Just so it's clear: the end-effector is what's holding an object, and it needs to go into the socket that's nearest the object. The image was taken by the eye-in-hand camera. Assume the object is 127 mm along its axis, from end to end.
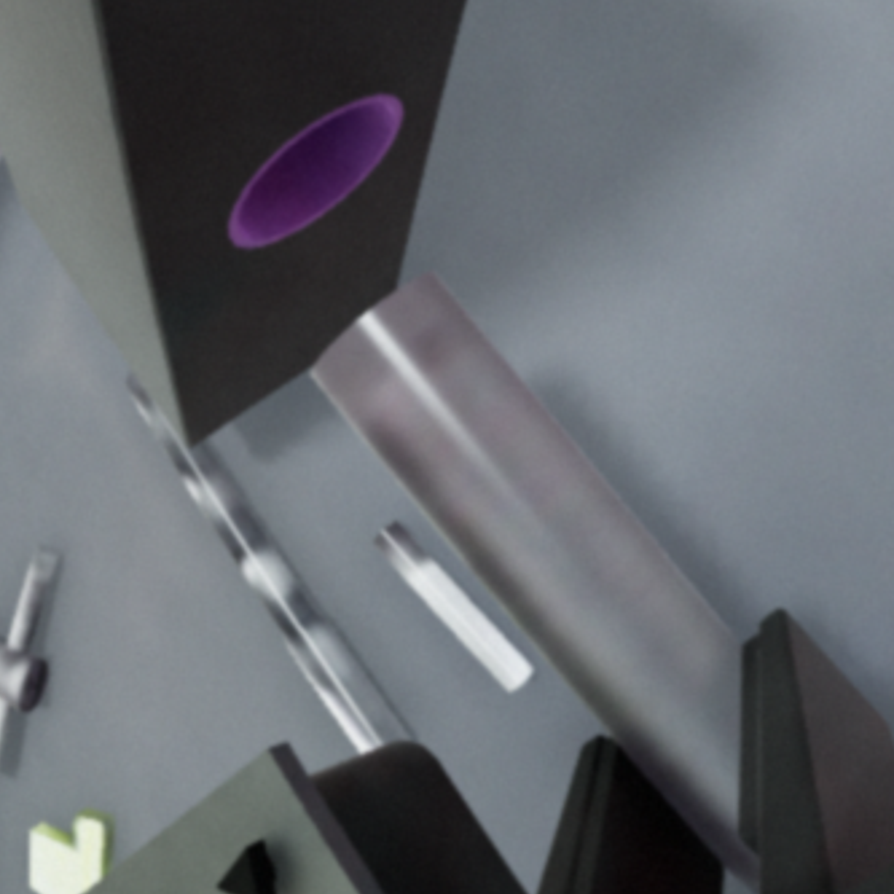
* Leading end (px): (365, 315)
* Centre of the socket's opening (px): (316, 173)
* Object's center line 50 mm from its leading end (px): (615, 619)
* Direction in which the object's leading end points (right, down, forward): [-0.63, -0.77, -0.02]
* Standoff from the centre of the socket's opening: 18.7 mm
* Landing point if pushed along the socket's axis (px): (283, 208)
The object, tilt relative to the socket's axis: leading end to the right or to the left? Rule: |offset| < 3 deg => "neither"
neither
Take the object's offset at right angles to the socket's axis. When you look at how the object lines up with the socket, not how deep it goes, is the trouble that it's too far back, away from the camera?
Yes
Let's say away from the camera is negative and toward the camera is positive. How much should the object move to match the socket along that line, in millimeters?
+2.2 mm
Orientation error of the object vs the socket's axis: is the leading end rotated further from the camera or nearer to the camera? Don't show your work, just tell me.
Nearer
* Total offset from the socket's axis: 6.6 mm
